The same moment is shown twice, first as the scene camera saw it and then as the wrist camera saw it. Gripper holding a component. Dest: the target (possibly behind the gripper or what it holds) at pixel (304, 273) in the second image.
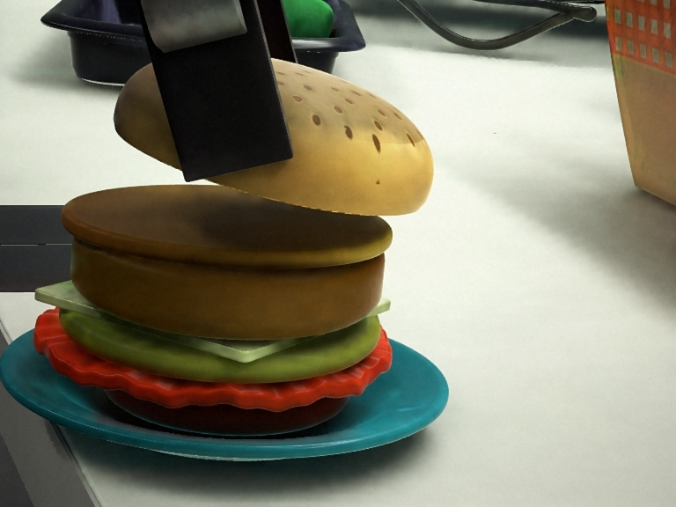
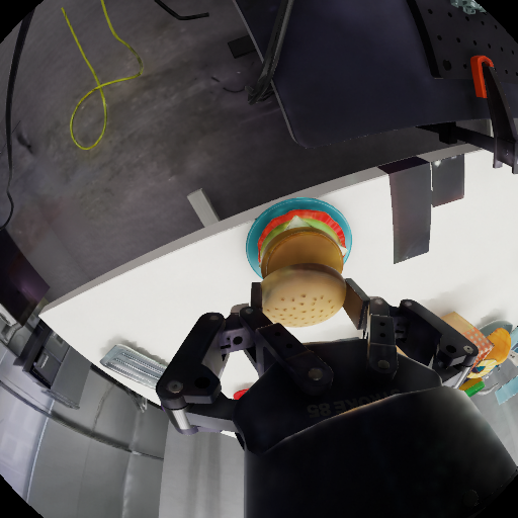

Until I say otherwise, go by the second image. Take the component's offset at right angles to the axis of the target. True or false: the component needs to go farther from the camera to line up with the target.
False

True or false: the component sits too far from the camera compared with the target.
True

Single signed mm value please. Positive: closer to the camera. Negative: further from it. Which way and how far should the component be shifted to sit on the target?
7

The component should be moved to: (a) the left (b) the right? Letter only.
b

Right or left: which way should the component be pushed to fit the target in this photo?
It should be pushed to the right.

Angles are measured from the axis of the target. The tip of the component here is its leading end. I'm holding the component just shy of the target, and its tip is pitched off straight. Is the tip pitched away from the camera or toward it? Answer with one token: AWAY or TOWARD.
TOWARD

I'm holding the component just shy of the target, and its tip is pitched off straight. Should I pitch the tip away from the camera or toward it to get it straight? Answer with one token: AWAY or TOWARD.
AWAY

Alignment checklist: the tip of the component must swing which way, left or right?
left
